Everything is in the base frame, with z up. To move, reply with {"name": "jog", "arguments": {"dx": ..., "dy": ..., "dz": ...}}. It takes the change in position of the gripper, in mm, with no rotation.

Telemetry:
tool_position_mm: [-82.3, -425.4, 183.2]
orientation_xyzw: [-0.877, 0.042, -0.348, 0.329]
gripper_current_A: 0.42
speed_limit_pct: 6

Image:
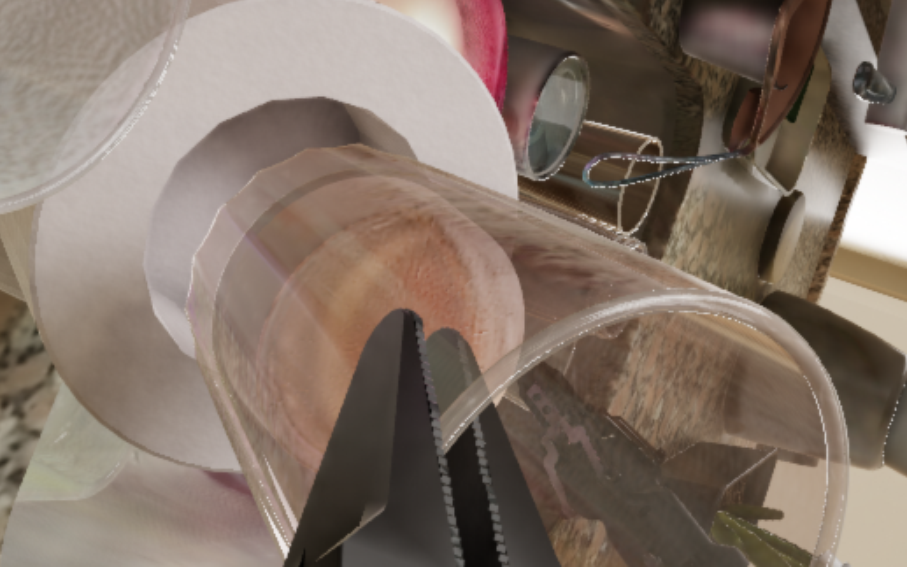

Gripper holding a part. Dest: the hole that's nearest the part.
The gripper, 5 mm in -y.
{"name": "jog", "arguments": {"dx": 0.0, "dy": -5.0, "dz": 0.0}}
